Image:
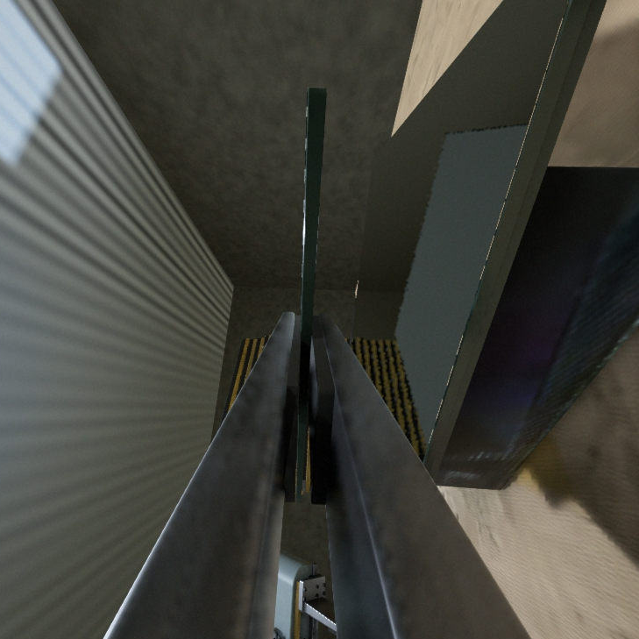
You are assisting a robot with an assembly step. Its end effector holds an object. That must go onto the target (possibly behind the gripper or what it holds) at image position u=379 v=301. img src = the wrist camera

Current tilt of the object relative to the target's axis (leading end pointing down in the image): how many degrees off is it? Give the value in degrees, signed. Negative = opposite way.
0
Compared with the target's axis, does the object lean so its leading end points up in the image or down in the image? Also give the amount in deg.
0 degrees
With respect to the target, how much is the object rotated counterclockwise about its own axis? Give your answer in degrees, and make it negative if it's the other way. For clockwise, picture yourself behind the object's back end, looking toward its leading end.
-13
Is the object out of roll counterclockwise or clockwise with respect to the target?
clockwise
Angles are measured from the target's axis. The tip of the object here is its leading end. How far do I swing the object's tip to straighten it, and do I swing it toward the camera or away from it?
3°, toward the camera
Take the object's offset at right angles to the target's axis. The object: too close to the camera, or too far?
Too far
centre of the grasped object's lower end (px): (306, 299)
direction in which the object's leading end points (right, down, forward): [1.00, 0.03, 0.01]
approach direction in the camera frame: [1.00, 0.05, -0.05]
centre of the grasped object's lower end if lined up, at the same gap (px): (305, 298)
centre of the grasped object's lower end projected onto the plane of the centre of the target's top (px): (375, 301)
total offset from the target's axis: 10.2 mm
